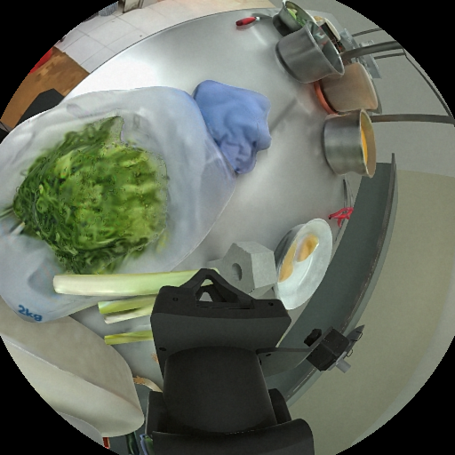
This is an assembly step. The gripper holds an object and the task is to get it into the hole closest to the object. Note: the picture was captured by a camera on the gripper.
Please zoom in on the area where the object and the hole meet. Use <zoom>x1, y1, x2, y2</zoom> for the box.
<zoom>150, 220, 250, 320</zoom>
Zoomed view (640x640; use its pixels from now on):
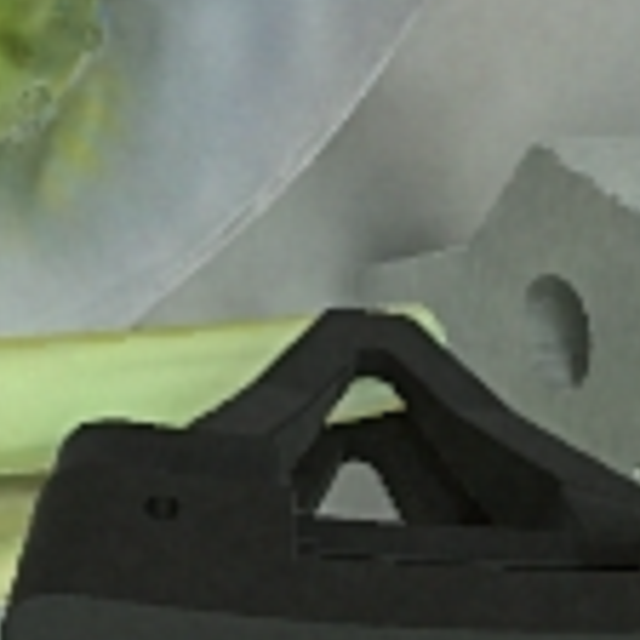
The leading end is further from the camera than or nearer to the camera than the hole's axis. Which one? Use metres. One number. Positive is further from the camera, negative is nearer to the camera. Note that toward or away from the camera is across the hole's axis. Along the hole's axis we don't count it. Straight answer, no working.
-0.0023
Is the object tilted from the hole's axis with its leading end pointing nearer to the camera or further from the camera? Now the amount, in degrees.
2 deg nearer
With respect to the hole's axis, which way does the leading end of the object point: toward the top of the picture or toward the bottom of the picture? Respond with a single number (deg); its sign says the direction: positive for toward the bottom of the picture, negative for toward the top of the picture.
0
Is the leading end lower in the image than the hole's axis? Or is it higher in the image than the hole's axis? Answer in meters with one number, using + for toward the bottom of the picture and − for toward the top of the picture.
0.0004
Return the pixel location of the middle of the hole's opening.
(554, 333)
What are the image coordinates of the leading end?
(432, 353)
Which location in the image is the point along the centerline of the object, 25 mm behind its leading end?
(288, 371)
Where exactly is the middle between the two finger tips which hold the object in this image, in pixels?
(364, 352)
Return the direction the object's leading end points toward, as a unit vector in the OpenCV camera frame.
[0.87, 0.00, 0.49]
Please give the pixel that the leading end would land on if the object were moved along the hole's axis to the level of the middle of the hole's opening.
(562, 334)
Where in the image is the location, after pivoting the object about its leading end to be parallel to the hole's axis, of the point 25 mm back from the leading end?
(290, 370)
